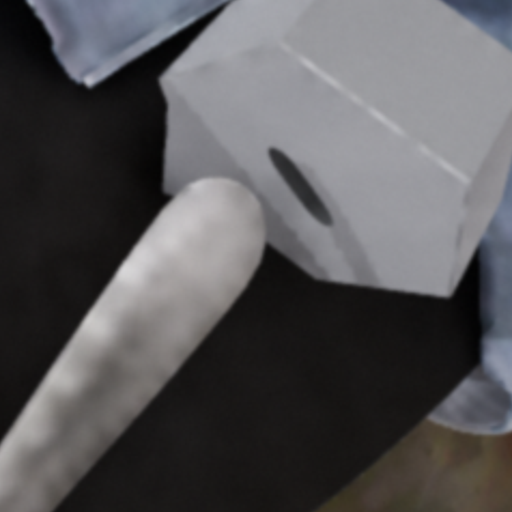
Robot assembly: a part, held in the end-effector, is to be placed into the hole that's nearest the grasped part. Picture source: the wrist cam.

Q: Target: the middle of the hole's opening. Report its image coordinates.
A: [301, 188]

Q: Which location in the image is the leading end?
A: [249, 192]

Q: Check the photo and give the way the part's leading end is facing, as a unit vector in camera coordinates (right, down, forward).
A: [0.59, -0.75, 0.29]

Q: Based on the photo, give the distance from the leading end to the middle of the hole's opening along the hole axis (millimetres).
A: 12.4

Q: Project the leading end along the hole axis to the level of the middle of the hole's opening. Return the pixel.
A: [286, 144]

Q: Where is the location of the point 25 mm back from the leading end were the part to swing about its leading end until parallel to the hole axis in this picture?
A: [163, 307]

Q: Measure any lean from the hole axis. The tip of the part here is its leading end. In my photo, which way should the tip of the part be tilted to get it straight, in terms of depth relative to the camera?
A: Away from the camera

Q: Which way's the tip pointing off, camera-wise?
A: Toward the camera.

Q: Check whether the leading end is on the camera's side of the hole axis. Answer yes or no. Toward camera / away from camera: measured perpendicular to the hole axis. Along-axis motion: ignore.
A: yes

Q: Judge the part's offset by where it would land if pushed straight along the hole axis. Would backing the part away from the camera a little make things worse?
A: No

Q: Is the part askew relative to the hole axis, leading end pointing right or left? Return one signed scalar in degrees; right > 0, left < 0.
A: 1
